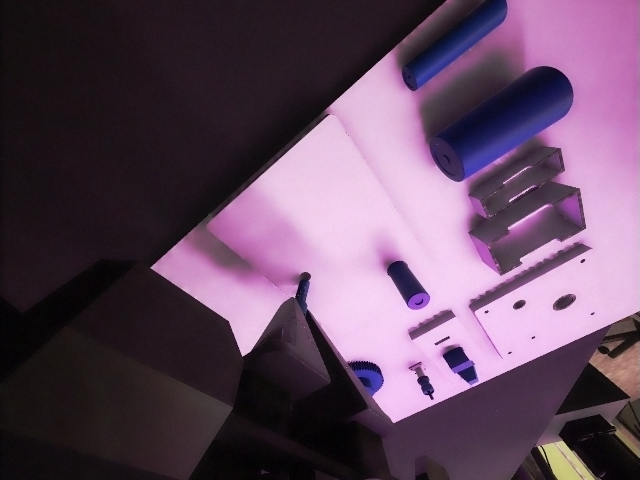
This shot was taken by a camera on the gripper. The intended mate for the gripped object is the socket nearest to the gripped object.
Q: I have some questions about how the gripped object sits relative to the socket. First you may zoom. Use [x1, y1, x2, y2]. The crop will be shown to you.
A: [250, 240, 350, 340]
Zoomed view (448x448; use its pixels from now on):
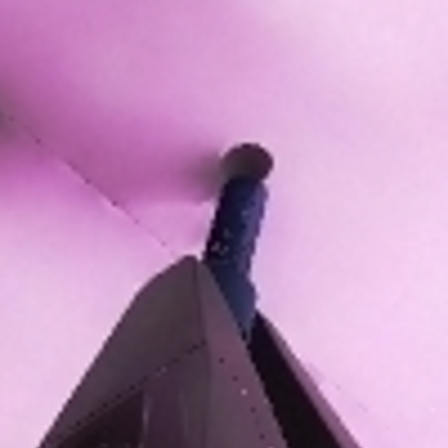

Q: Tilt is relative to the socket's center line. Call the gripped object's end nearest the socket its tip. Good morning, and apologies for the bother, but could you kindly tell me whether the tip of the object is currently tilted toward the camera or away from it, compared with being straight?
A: Toward

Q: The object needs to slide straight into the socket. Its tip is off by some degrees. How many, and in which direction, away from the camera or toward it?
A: 10 degrees, toward the camera.

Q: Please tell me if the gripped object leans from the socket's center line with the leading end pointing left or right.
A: Right

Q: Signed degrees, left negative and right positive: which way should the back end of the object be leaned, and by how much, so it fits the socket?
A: +14°

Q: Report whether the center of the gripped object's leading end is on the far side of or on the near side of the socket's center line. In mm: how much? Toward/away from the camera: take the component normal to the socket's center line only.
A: Far side, 3.4 mm

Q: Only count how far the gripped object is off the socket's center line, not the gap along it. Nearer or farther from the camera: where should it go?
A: nearer

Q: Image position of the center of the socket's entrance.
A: (246, 165)

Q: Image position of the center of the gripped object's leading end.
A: (245, 190)

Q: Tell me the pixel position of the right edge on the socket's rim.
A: (272, 163)

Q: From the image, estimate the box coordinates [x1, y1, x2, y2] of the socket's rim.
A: [221, 144, 272, 185]

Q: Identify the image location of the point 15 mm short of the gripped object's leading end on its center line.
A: (226, 262)

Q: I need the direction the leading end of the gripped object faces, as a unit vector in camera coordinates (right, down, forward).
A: [0.15, -0.62, 0.77]

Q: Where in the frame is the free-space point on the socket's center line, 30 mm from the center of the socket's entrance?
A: (254, 292)

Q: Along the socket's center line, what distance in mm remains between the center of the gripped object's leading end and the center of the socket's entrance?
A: 2.5 mm

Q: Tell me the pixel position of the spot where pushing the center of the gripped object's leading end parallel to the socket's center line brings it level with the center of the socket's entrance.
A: (244, 181)

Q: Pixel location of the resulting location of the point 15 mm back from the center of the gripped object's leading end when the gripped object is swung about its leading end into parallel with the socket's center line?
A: (248, 251)

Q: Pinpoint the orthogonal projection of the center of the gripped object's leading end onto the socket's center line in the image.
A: (247, 174)

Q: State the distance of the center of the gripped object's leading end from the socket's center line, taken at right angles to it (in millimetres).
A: 3.5 mm
